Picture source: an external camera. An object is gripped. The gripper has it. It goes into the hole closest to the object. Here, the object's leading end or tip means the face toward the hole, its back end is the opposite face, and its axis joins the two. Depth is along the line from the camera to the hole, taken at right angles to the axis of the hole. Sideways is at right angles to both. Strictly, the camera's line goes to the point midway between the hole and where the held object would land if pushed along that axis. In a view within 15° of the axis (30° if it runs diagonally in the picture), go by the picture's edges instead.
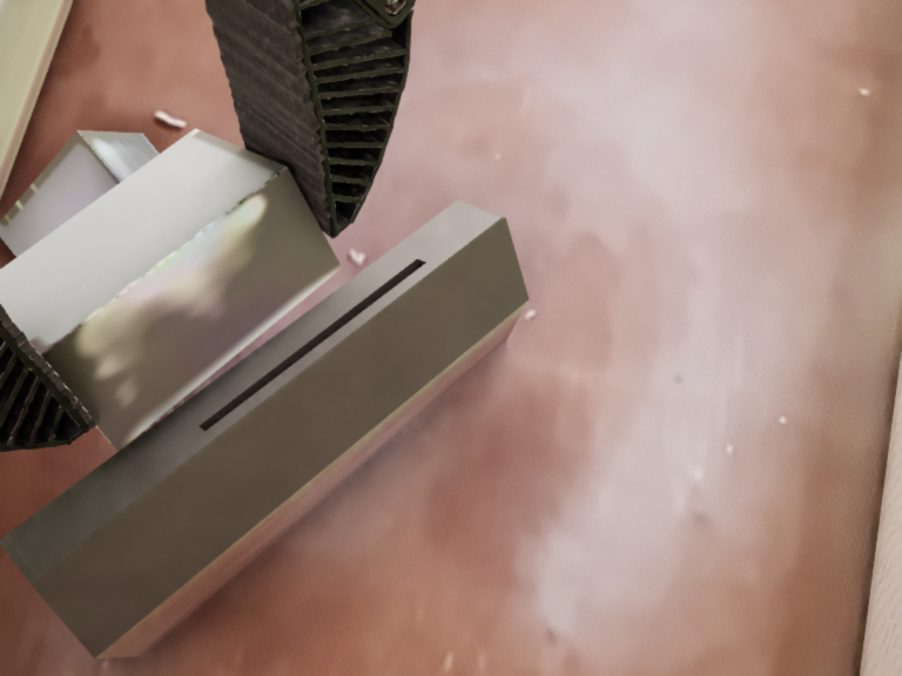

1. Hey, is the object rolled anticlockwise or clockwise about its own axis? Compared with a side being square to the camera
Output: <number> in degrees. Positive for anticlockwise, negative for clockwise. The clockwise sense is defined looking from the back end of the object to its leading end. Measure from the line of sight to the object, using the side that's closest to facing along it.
13
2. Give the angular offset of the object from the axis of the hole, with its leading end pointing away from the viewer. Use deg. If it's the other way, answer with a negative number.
1
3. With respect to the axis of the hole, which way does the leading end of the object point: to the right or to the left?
Right
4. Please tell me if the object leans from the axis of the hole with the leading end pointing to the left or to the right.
Right
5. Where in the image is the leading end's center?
(233, 354)
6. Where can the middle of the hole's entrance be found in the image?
(317, 339)
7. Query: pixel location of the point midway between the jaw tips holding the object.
(183, 298)
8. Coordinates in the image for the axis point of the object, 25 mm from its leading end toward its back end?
(172, 258)
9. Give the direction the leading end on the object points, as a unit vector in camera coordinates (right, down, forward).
[0.31, 0.70, 0.64]
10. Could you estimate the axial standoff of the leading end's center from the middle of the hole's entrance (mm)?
4.4 mm
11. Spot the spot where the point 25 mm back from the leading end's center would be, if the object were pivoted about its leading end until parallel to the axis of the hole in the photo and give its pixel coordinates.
(179, 254)
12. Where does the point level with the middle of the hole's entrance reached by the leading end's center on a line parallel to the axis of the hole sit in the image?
(242, 370)
